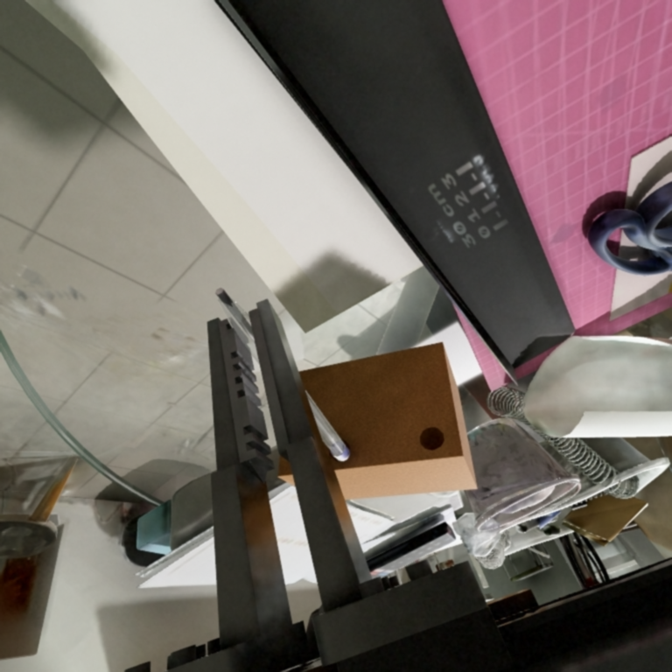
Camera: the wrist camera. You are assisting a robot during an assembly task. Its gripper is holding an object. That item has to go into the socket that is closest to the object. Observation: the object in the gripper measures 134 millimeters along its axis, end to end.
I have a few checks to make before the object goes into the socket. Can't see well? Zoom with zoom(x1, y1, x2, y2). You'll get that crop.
zoom(310, 400, 410, 500)
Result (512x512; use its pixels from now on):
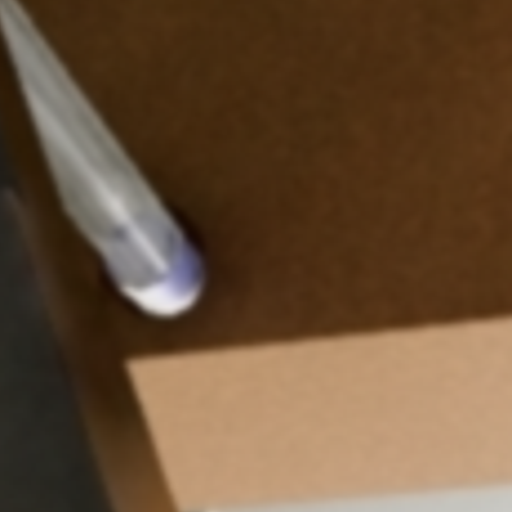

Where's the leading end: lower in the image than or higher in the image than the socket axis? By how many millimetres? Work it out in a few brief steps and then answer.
Leading end at (168, 277), socket at (151, 259)
Gap along the axis ≈ 2.6 mm
Pushed straight in, it lands at (177, 285)
Its miss has a component of 29.3 px down in the image
Scale that way ≈ 9.36 px/mm
Offset = 29.3 / 9.36 = 3.1 mm
Answer: 3.1 mm lower

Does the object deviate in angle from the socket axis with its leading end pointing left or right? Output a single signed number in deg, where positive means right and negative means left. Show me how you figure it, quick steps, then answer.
Leading end at (168, 277)
30 mm back along its center line: (90, 176)
If it were straight, that would be at (49, 174)
The difference has a component of 39.5 px right
At about 9.97 px/mm, that's 39.5 / 9.97 = 4.0 mm
Its rear end leans asin(4.0 / 30) = 8° that way, so its leading end points left
Answer: -8

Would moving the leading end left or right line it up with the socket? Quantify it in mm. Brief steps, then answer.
Leading end at (168, 277), socket at (151, 259)
Gap along the axis ≈ 2.6 mm
Pushed straight in, it lands at (177, 285)
Its miss has a component of 26.6 px right
Scale that way ≈ 8.82 px/mm
Offset = 26.6 / 8.82 = 3.0 mm
Answer: 3.0 mm left

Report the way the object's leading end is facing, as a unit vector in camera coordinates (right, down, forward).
[0.26, 0.55, 0.79]
